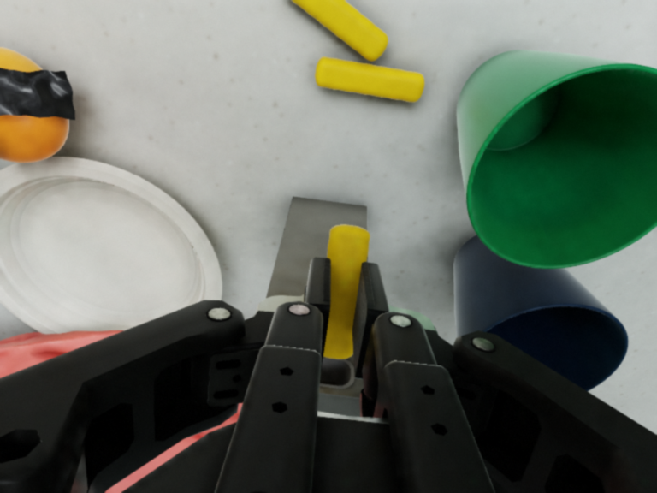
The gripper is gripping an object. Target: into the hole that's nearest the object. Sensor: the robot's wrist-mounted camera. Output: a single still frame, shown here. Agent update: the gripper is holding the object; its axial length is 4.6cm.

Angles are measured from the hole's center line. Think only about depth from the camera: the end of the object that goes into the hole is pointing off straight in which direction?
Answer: Toward the camera
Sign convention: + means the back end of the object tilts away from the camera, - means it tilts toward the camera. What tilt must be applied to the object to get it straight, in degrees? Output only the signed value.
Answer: -32.8
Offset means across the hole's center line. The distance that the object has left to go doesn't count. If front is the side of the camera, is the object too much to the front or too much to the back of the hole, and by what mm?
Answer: Too much to the front, 3.8 mm.
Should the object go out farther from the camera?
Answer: Yes
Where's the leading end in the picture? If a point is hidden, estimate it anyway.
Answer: (333, 357)
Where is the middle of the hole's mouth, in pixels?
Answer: (330, 371)
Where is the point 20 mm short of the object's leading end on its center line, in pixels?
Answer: (341, 300)
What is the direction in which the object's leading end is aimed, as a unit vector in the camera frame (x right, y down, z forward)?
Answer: [-0.13, 0.99, 0.07]
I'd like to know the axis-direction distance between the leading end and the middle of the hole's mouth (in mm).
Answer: 13.0
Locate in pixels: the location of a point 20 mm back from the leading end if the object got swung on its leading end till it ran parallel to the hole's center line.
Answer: (340, 316)
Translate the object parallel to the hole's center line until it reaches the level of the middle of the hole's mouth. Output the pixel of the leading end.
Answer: (328, 380)
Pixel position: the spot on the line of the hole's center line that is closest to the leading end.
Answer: (334, 348)
